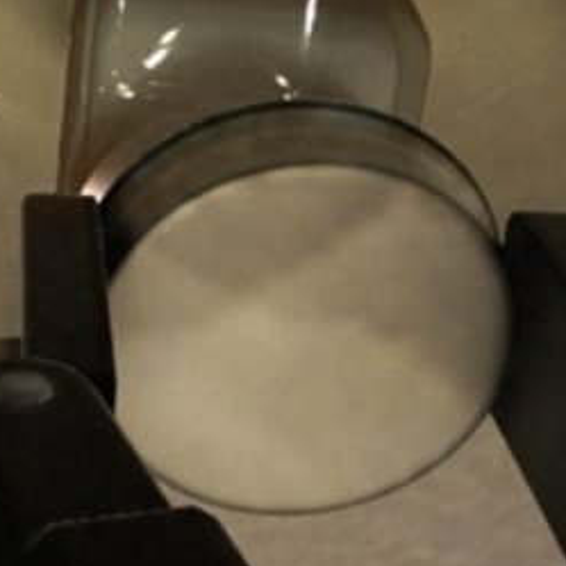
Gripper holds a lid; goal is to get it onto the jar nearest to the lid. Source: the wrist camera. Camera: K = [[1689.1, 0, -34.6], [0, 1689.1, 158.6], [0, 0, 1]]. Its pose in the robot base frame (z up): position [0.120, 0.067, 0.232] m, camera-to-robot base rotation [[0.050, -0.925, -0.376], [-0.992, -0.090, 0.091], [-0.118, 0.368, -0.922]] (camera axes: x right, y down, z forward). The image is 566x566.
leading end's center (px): (283, 287)
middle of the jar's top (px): (239, 263)
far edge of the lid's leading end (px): (296, 456)
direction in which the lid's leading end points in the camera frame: [0.01, -0.47, 0.88]
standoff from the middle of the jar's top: 7.5 mm
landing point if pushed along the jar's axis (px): (279, 256)
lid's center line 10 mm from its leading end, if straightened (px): (288, 332)
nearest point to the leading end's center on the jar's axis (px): (241, 294)

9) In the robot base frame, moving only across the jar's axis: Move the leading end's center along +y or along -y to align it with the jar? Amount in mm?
+y, 4.1 mm

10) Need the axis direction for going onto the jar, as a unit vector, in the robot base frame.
[0.00, 0.00, -1.00]

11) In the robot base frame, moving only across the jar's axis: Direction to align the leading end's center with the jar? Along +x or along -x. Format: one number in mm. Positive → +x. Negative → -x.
-1.2

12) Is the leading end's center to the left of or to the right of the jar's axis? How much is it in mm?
right, 4.3 mm

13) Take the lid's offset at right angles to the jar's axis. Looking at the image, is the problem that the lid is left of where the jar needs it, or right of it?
It's right of it.

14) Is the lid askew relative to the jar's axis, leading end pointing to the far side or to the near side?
near side

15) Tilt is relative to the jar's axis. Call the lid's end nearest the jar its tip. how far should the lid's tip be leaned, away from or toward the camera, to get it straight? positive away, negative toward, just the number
+7°

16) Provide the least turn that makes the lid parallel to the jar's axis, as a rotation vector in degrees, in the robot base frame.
[-7, 6, 0]
